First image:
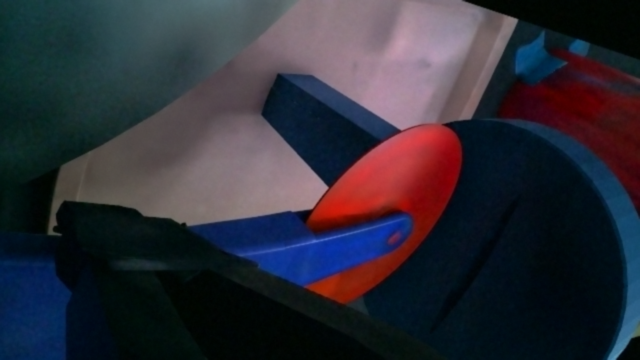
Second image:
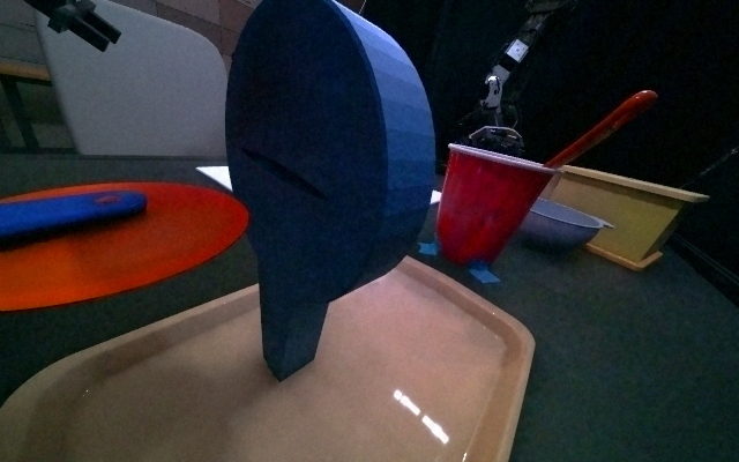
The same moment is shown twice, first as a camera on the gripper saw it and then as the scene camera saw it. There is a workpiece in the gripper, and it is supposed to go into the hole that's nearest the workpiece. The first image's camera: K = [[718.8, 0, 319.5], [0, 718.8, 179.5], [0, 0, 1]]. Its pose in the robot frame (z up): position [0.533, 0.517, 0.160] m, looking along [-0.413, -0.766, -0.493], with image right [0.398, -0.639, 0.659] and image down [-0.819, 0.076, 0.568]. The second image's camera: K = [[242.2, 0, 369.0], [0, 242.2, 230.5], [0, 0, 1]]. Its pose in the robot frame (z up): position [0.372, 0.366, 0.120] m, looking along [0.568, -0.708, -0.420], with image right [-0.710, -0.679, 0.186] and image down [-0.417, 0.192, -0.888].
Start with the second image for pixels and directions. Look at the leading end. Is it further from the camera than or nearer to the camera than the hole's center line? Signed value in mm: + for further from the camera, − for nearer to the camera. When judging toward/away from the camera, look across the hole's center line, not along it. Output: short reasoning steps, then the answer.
The second image: leading end at [241, 203], hole at [276, 169]
The first image: leading end at [441, 213], hole at [473, 267]
Let g be the gap along the axis, d the offset away from the second image's camera, and s the offset downward in the second image
s ≈ 10.1 mm
In the second image it looks 12.3 mm out along the axis: 0.89 g + 0.45 d - 0.03 s = 12.3
In the first image it looks -17.6 mm across the axis (down is positive): -0.8 d - 0.6 s = -17.6
Solving: g = 6.9 mm, d = 14.4 mm
Answer: 14.4

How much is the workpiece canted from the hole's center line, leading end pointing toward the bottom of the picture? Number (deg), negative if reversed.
-3

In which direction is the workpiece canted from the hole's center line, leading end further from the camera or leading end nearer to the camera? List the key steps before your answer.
If it were straight, the workpiece would be seen about 71° from end-on
It's seen about 73° from end-on
Its tail end leans 73 - 71 = 2° further from the camera, so its leading end points nearer to the camera
Answer: nearer

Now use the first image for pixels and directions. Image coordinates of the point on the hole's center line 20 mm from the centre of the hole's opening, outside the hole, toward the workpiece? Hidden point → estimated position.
[437, 280]

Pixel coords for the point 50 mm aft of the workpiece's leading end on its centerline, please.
[325, 227]

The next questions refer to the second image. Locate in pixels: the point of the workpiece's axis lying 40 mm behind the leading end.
[54, 233]

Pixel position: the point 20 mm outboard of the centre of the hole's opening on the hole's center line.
[200, 170]

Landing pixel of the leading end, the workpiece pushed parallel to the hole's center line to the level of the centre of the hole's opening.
[261, 201]

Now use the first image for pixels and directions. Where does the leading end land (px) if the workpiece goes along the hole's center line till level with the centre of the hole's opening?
[452, 210]
